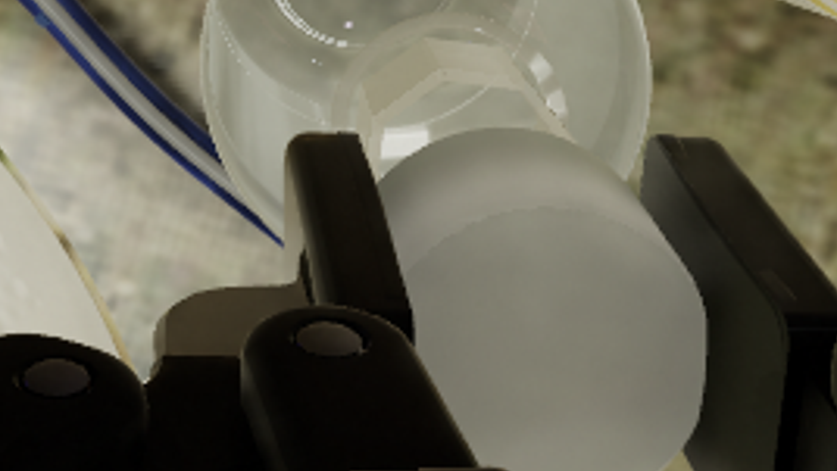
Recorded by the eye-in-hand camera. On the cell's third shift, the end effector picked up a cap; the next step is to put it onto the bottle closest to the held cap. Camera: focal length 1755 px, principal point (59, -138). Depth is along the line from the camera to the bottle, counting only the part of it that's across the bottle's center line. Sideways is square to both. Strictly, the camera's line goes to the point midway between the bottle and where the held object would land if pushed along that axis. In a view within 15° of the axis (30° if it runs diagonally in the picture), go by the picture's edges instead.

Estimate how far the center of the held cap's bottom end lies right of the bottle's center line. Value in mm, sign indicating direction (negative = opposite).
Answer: -1.4

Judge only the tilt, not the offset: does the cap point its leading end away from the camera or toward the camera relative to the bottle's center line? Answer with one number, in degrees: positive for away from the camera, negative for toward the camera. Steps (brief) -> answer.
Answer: Leading end at (497, 275)
10 mm back along its center line: (521, 323)
If it were straight, that would be at (513, 314)
The difference has a component of 11.1 px away from the camera
At about 11.3 px/mm, that's 11.1 / 11.3 = 1.0 mm
Its tail end leans asin(1.0 / 10) = 6° that way, so its leading end points toward the camera
So: -6
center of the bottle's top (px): (468, 171)
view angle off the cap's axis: 26°
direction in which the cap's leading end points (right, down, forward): [0.04, -0.18, 0.98]
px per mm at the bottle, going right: 9.3
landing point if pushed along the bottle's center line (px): (458, 182)
